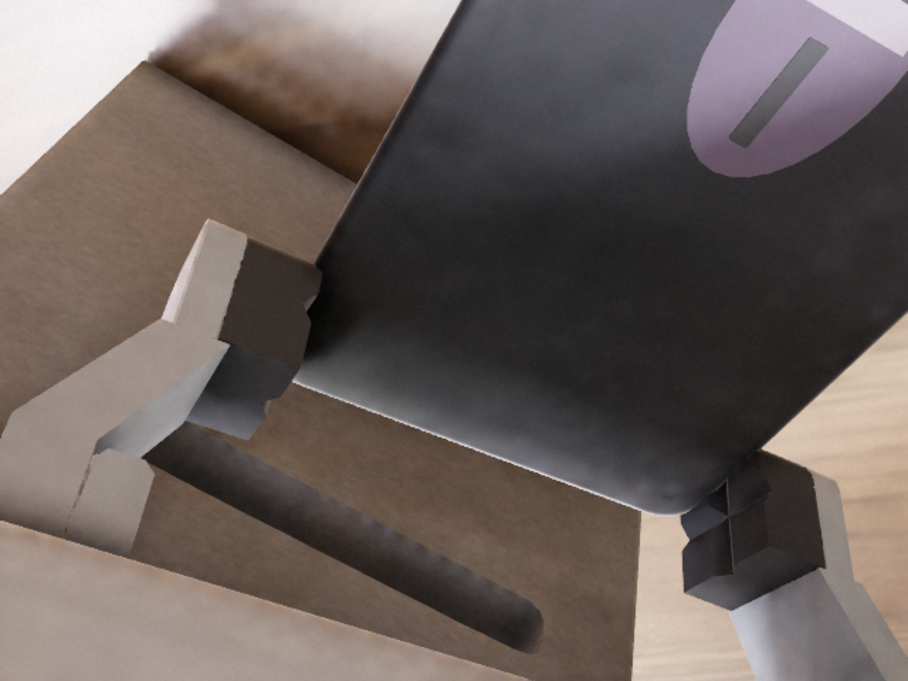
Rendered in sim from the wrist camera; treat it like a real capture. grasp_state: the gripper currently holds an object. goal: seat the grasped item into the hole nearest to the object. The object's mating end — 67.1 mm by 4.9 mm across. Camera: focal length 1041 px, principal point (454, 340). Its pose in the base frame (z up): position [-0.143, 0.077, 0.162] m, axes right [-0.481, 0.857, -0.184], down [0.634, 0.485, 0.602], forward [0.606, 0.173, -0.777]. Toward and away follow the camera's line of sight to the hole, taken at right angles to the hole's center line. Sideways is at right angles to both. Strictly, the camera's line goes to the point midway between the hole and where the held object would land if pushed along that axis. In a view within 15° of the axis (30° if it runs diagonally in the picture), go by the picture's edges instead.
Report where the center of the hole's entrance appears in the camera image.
(337, 529)
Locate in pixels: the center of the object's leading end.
(483, 447)
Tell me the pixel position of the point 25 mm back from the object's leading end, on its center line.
(580, 328)
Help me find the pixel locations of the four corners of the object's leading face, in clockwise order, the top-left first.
(276, 359), (664, 503), (668, 525), (272, 381)
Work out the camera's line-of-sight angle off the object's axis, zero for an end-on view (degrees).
50
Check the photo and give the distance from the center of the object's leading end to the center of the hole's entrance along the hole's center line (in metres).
0.0235
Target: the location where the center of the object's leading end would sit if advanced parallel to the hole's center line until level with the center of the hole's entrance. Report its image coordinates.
(407, 534)
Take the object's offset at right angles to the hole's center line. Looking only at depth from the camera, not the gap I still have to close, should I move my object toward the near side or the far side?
Toward the near side.
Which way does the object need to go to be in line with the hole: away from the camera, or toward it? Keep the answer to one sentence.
It needs to go toward the camera.
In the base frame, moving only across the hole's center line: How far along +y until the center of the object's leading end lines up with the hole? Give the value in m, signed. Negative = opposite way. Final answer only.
-0.0105
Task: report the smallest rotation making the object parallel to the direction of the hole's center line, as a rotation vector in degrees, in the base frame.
[0, 1, -1]
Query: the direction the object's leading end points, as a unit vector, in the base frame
[1.00, 0.02, 0.02]
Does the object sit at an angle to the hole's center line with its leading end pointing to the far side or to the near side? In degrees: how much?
1 degree to the near side
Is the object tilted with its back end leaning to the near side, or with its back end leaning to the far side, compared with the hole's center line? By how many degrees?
1 degree to the far side
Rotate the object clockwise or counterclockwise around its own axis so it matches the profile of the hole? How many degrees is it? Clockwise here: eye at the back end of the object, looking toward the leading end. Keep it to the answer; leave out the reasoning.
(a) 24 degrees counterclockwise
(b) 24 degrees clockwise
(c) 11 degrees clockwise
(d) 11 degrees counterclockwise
c
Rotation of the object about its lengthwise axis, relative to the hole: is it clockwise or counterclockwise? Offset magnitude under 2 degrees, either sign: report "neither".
Counterclockwise
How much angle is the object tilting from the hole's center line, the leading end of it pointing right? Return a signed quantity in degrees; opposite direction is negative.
1
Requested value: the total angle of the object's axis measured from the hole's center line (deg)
2
